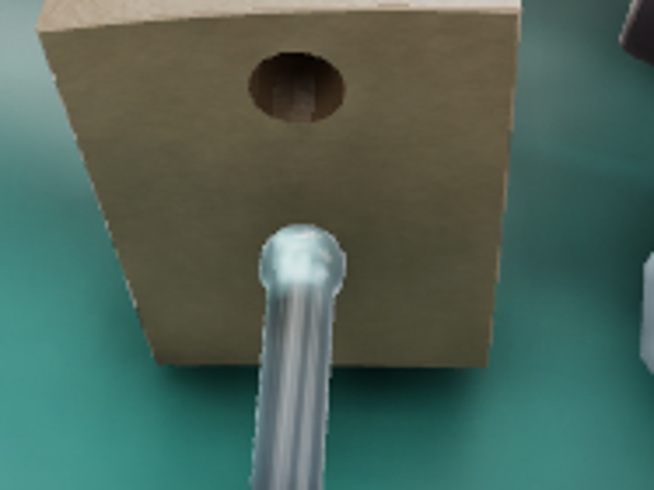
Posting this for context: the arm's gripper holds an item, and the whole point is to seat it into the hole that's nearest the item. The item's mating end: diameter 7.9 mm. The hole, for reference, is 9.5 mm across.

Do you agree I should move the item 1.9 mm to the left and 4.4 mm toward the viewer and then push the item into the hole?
Not yet. Tilt the item's back end 9.1 deg toward the viewer, pivoting on its leading end. Then make that move, and guide it straight in.
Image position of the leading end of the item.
(305, 231)
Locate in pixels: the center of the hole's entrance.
(297, 88)
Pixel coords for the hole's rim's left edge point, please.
(247, 85)
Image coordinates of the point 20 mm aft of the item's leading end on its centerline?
(290, 431)
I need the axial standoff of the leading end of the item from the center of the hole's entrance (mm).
15.2 mm
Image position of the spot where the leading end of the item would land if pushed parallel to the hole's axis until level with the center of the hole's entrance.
(313, 122)
